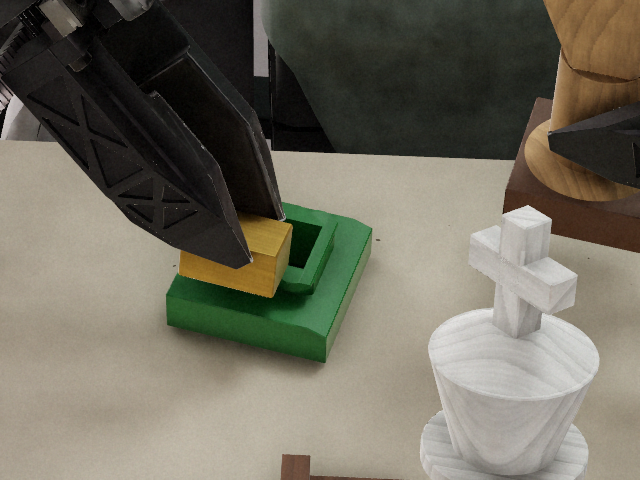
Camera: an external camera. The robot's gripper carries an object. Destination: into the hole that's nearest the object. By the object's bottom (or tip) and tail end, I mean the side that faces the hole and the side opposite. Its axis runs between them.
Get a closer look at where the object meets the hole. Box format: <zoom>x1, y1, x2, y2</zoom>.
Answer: <zoom>90, 100, 410, 420</zoom>
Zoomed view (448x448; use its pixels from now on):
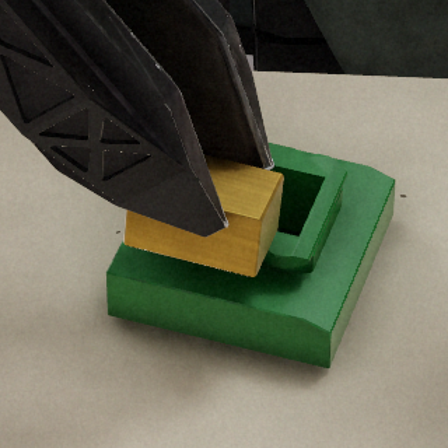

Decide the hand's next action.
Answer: Tilt the object's tail end 4° left and 6° to the near side, pivoting on its bottom. Shift the object 8 mm right and 16 mm to the far side. Then slide it straight in.

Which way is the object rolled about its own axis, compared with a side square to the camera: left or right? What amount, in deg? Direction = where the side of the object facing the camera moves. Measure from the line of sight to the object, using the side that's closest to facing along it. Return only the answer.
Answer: 13° left

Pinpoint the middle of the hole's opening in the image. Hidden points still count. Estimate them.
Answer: (244, 191)

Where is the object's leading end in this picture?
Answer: (200, 239)

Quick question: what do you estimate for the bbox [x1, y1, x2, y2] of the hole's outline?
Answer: [161, 146, 326, 237]

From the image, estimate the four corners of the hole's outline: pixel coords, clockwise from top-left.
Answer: (191, 146), (326, 177), (299, 237), (161, 205)

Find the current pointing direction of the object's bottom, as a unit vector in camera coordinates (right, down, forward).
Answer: [-0.10, 0.79, 0.61]

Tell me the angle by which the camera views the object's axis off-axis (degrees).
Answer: 51

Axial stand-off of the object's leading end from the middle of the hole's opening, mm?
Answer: 2 mm

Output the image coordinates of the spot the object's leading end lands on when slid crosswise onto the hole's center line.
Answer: (244, 182)

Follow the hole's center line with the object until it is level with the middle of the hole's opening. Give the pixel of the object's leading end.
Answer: (200, 248)
